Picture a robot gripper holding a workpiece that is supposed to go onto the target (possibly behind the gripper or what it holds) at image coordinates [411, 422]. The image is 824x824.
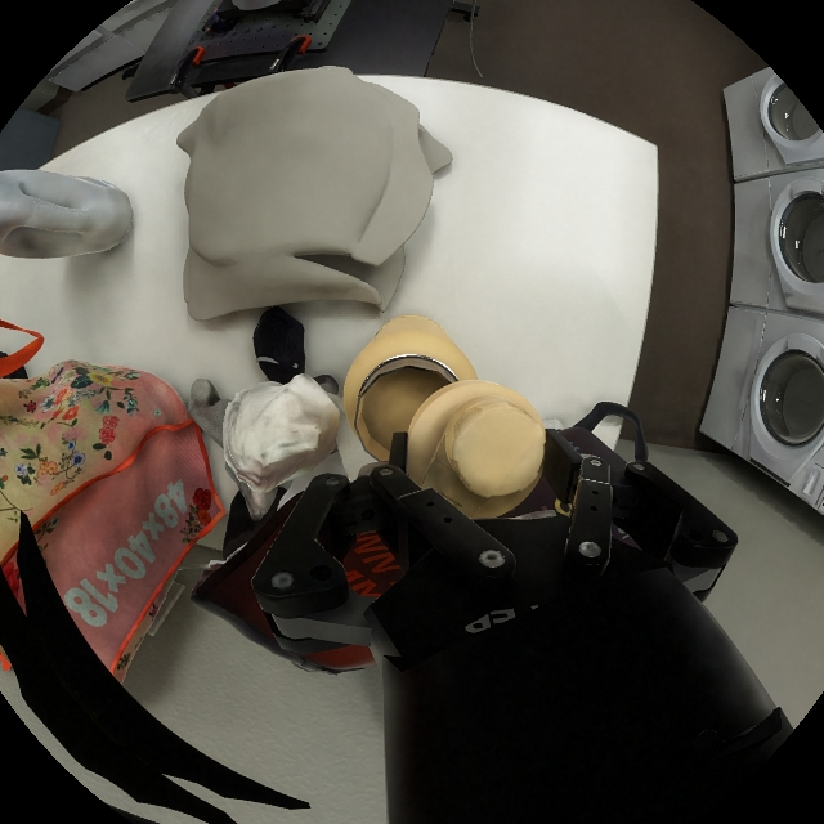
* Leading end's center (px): (471, 445)
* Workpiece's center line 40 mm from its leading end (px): (489, 471)
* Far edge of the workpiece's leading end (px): (481, 503)
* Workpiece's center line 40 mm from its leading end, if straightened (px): (486, 484)
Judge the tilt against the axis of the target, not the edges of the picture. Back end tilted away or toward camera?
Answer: toward
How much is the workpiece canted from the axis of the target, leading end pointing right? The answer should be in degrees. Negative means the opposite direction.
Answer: -3
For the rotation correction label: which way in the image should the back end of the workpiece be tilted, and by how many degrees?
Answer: Left, 3°
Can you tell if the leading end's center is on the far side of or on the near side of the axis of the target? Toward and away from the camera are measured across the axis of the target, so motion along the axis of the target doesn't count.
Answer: Far side
